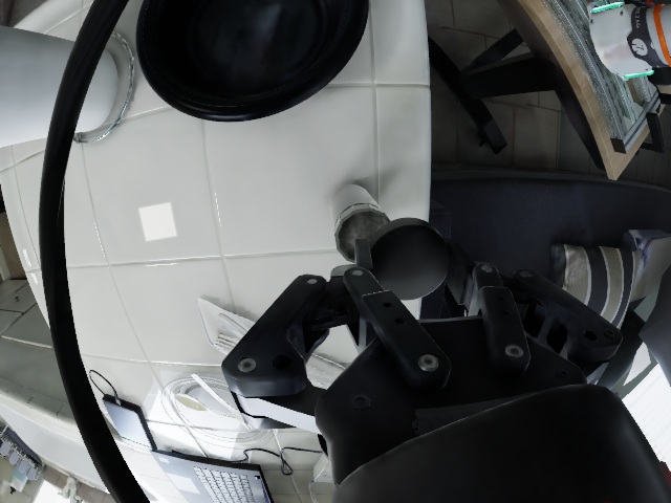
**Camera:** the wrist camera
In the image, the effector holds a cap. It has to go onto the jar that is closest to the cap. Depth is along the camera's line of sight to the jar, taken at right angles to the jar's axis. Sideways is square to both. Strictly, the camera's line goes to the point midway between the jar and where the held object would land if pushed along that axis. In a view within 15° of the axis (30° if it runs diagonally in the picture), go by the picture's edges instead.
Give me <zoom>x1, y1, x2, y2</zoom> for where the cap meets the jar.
<zoom>320, 120, 540, 340</zoom>
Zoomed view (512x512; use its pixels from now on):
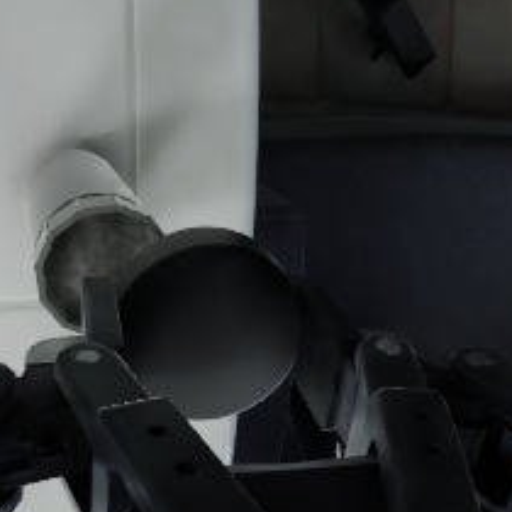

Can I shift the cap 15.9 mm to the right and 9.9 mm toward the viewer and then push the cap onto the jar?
No. That move goes the wrong way. Swing the cap's back end 7° to the right, pivoting on its leading end. Move the cap 15.9 mm to the left and 9.9 mm toward the viewer. Then slide it straight on.
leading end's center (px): x=200, y=314
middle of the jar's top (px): x=106, y=274
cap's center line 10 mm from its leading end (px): x=207, y=334
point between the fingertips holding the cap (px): x=197, y=309
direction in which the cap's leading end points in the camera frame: [0.04, -0.44, 0.90]
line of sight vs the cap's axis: 29°
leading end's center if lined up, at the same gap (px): x=125, y=315
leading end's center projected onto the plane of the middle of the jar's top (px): x=172, y=273
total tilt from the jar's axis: 7°
